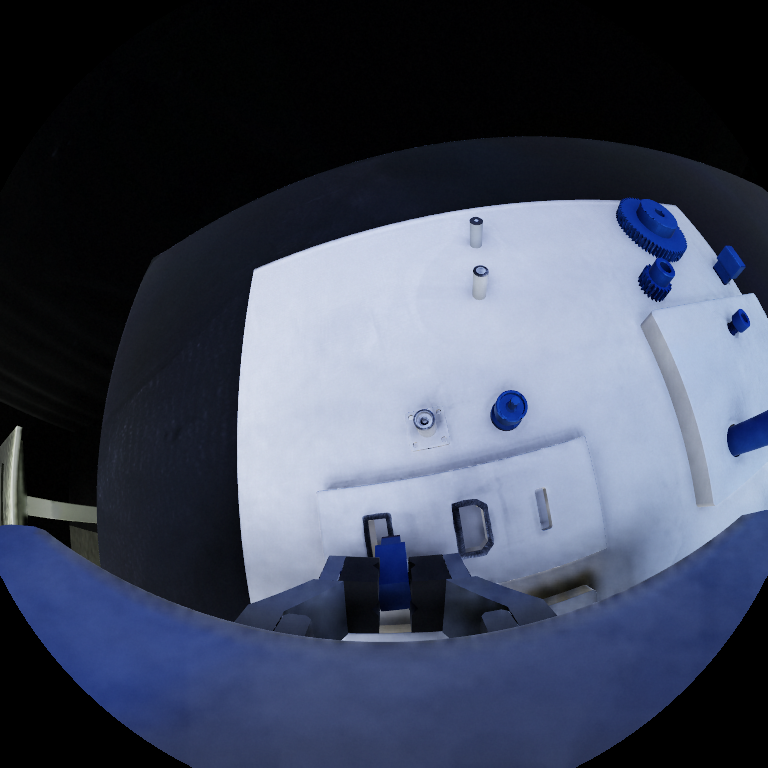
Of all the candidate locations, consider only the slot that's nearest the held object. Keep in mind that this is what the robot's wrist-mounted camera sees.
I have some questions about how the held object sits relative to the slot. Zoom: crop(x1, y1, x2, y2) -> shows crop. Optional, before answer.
crop(340, 470, 460, 590)
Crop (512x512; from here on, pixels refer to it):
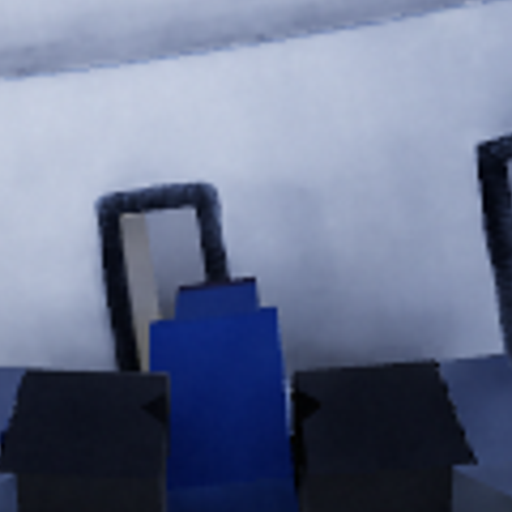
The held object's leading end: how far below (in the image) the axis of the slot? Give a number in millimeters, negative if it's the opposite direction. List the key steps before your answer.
Leading end at (231, 376), slot at (170, 309)
Gap along the axis ≈ 10.8 mm
Pushed straight in, it lands at (253, 353)
Its miss has a component of 41.4 px down in the image
Scale that way ≈ 10.18 px/mm
Offset = 41.4 / 10.18 = 4.1 mm
Final answer: 4.1
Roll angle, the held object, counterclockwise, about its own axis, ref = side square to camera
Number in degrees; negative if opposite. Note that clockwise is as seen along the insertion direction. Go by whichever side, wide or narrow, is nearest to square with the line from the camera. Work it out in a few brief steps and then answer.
Across its leading end, its midline runs from (193, 381) to (270, 371)
Square to the camera, that would run from (192, 377) to (270, 375)
So it's rolled about 7° counterclockwise
Final answer: 7
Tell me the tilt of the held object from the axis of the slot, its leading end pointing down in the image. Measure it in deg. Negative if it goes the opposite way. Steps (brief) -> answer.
Leading end at (231, 376)
20 mm back along its center line: (233, 494)
If it were straight, that would be at (177, 433)
The difference has a component of 62.2 px down in the image
At about 13.05 px/mm, that's 62.2 / 13.05 = 4.8 mm
Its back end leans asin(4.8 / 20) = 14° that way, so its leading end points up in the image
Final answer: -14
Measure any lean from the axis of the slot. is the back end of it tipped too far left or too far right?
right
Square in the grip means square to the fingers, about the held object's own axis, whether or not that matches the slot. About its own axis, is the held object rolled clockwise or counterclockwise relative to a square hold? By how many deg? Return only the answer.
counterclockwise, 7 degrees
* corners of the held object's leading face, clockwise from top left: (177, 286), (256, 276), (284, 461), (208, 470)
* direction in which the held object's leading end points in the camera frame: [0.03, 0.14, 0.99]
